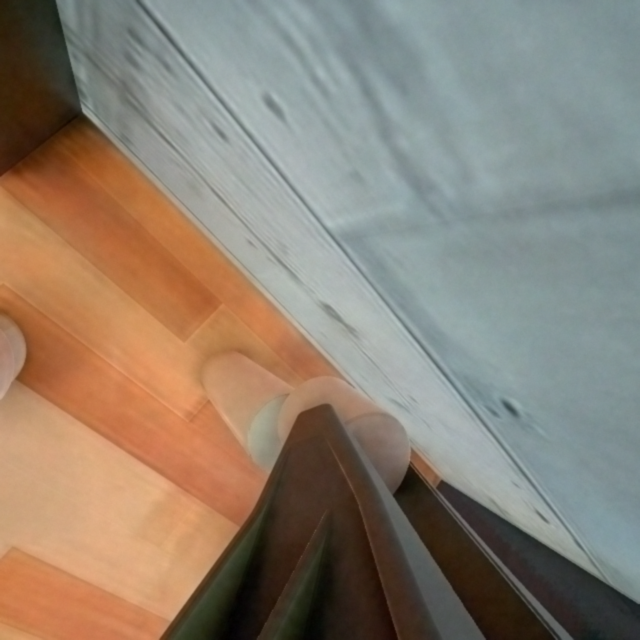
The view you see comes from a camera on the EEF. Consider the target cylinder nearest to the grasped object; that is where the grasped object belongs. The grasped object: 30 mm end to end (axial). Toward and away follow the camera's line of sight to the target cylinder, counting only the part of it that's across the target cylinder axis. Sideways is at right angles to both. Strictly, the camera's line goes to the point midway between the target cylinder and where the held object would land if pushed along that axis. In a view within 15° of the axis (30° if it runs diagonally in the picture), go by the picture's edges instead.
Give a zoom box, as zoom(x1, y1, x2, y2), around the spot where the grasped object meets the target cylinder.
zoom(170, 240, 390, 460)
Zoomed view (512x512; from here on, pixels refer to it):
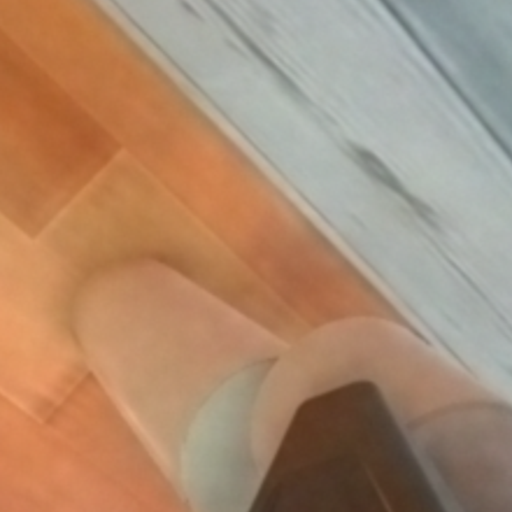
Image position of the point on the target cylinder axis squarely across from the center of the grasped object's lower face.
[315, 491]
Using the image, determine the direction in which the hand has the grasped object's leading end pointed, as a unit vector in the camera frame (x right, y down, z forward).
[-0.39, -0.18, 0.90]
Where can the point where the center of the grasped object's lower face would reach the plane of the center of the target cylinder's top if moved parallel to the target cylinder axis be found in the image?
[305, 384]
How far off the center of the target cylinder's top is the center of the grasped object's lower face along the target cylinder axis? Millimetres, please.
15.1 mm
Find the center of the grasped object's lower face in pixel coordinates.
[349, 415]
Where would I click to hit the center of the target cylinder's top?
[274, 452]
